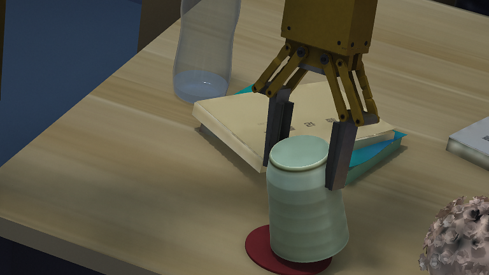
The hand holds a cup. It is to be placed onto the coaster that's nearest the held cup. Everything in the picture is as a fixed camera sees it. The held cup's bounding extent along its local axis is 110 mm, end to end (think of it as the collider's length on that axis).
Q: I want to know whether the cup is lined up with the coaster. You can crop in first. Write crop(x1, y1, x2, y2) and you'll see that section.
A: crop(210, 25, 460, 275)
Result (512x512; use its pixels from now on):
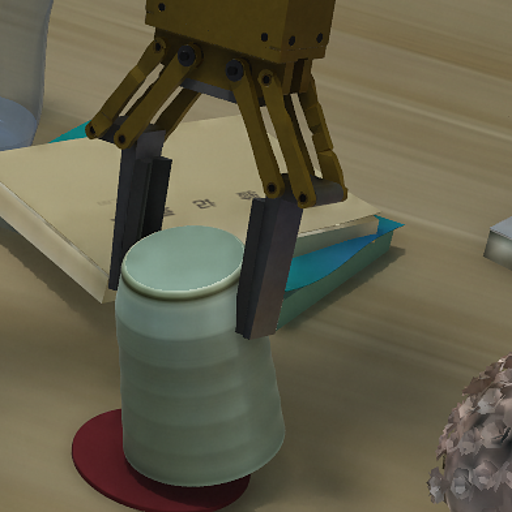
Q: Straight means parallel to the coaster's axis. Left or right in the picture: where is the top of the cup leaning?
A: Left
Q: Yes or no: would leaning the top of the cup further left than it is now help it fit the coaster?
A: no
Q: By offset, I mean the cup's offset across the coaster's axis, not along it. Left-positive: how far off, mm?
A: -19.7 mm
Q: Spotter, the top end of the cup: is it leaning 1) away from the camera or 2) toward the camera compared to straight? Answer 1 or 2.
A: 2
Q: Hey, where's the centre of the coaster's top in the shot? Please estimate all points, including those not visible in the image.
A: (161, 457)
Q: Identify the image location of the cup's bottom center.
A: (204, 438)
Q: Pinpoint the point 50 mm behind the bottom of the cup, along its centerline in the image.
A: (196, 358)
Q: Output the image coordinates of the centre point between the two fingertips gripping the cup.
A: (188, 322)
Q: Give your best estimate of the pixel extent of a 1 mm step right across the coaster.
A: 2.0
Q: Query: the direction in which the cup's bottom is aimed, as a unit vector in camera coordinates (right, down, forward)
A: [0.09, 0.84, 0.54]
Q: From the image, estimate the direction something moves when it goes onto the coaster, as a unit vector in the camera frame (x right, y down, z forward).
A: [-0.12, 0.86, 0.50]
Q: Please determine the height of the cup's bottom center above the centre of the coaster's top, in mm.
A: 14.2 mm
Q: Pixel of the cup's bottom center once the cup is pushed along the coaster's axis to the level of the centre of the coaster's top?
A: (200, 462)
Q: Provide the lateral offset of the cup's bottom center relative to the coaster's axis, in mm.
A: 19.7 mm
